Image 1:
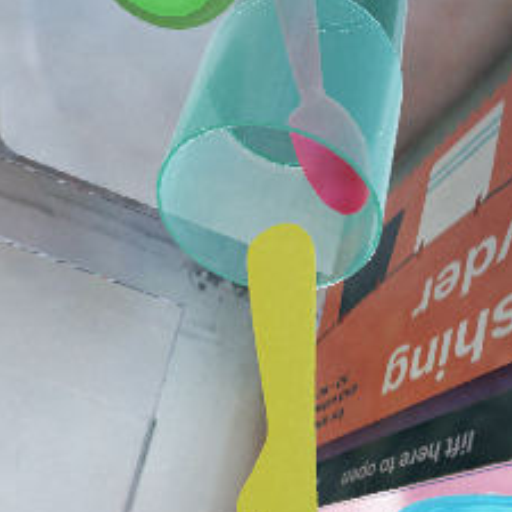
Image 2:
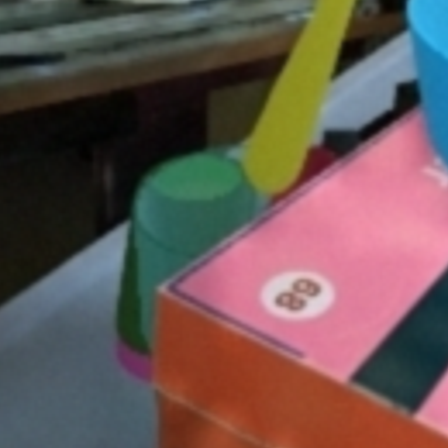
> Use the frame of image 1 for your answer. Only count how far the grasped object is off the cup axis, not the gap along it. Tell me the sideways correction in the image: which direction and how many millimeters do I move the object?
Left, 7 mm
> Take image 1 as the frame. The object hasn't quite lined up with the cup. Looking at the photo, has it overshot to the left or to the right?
It has overshot to the right.
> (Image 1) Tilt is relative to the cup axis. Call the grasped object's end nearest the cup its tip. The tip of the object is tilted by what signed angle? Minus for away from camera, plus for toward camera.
-11°
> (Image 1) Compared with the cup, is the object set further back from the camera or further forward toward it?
Further forward
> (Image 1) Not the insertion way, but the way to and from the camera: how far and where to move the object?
3 mm farther from the camera
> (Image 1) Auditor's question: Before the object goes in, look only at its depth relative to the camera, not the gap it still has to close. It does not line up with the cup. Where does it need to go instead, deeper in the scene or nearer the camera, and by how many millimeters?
Deeper in the scene, 3 mm
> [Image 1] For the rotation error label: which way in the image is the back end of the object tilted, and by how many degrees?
Right, 11°
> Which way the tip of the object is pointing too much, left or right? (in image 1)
It points too much to the left.
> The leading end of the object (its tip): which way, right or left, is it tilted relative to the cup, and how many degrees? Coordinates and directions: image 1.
Left, 11°
